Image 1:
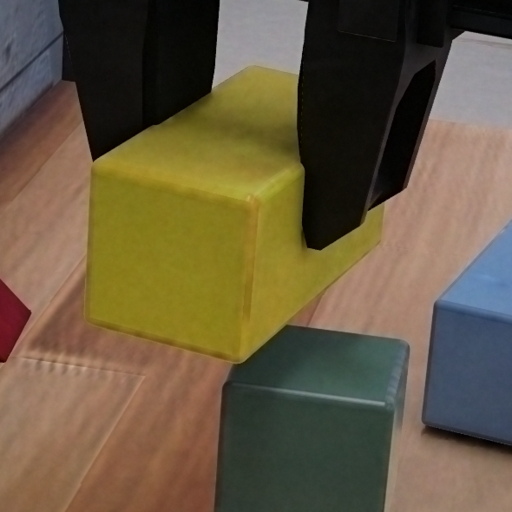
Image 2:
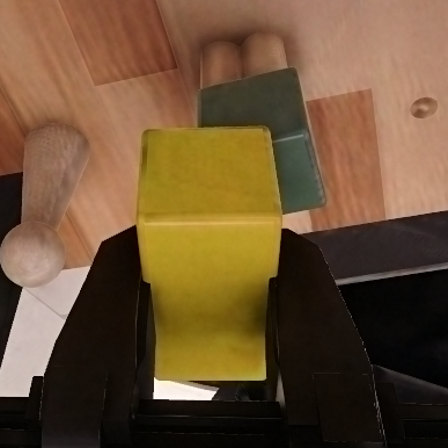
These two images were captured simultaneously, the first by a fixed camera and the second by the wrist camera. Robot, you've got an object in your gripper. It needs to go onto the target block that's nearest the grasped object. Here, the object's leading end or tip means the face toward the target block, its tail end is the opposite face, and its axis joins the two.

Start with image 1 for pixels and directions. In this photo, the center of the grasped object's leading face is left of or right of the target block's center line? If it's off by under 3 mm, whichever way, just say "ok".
Left
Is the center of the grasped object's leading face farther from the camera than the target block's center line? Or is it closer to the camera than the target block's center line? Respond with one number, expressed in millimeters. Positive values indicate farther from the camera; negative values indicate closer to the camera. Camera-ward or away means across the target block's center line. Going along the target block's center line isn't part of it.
5
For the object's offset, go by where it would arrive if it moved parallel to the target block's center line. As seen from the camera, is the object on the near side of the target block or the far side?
far
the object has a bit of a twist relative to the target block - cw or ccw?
cw
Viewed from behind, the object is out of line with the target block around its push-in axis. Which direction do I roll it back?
Counterclockwise
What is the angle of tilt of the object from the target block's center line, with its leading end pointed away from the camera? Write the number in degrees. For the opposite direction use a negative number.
1
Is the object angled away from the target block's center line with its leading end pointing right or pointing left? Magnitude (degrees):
0 degrees
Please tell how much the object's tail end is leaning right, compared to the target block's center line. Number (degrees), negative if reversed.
0
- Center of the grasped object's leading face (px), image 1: [239, 284]
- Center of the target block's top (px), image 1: [319, 359]
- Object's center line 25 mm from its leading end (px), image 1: [250, 145]
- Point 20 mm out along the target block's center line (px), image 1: [328, 250]
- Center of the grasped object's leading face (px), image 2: [206, 215]
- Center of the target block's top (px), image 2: [264, 182]
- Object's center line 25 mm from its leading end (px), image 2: [209, 298]
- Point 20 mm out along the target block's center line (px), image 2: [270, 241]
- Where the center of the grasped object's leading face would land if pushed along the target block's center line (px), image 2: [206, 186]
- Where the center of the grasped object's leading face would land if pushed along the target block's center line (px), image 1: [235, 341]
